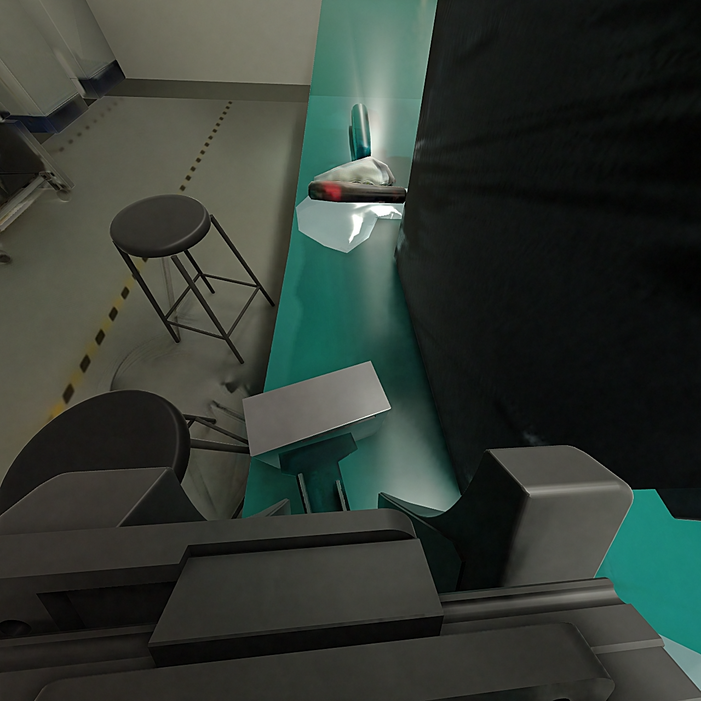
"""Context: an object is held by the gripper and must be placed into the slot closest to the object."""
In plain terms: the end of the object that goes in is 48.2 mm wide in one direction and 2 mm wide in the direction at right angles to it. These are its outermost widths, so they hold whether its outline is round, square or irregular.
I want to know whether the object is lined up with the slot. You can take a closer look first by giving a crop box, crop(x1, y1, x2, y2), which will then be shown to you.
crop(250, 400, 450, 600)
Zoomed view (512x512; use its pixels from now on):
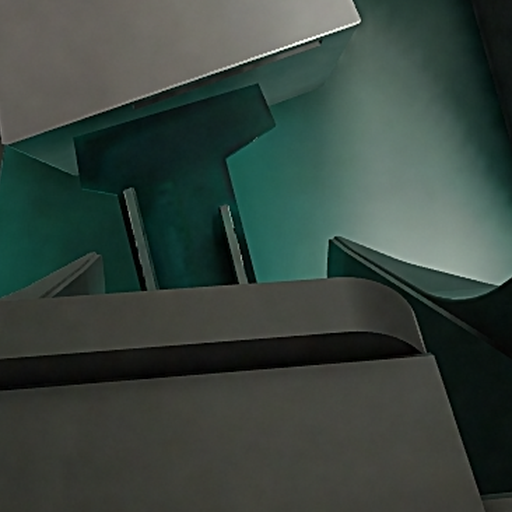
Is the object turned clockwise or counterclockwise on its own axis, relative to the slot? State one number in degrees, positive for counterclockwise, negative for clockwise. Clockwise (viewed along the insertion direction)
-3
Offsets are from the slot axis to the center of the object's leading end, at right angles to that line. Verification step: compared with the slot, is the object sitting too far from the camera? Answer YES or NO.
NO
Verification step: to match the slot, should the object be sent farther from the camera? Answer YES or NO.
YES
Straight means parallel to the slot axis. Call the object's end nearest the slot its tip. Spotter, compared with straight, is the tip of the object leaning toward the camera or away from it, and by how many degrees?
Away from the camera, 4°
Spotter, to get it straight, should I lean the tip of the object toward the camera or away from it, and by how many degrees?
Toward the camera, 4°
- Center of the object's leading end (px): (168, 107)
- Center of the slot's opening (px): (230, 74)
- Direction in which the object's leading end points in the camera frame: [-0.32, -0.79, 0.52]
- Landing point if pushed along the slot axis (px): (164, 94)
